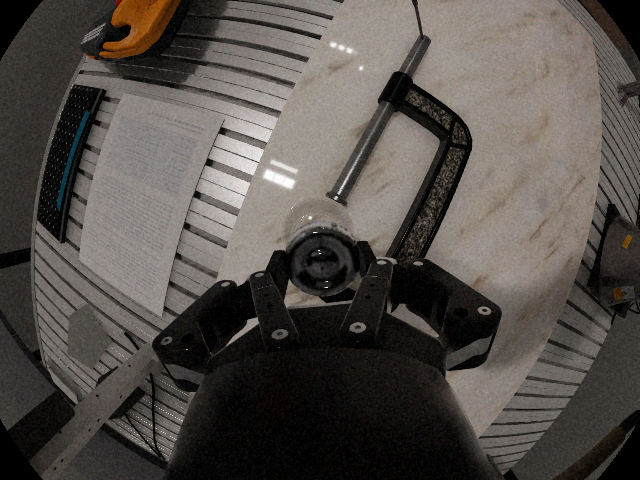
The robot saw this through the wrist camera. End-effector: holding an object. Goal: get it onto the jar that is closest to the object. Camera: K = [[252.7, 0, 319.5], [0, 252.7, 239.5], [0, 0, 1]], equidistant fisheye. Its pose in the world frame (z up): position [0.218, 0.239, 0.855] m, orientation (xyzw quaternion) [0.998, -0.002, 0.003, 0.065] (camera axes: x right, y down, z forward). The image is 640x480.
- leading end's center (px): [322, 256]
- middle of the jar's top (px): [317, 238]
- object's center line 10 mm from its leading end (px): [322, 262]
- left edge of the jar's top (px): [289, 238]
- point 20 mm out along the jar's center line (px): [317, 242]
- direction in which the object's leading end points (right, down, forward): [0.01, -0.32, 0.95]
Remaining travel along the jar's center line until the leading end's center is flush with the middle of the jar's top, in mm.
Unclear from nearly end-on: probably 37 to 60 mm. A look from the side would settle it.
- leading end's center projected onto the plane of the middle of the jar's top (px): [321, 247]
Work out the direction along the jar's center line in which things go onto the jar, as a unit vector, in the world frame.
[0.00, 0.00, -1.00]
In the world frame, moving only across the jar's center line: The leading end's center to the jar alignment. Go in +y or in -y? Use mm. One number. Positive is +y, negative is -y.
7.3
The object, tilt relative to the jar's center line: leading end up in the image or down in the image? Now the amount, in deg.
11° up
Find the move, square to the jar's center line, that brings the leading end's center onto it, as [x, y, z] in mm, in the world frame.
[-3.4, 7.3, 0.0]
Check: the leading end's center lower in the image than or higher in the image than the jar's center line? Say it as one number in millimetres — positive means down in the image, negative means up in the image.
7.2
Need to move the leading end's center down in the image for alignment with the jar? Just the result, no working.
no
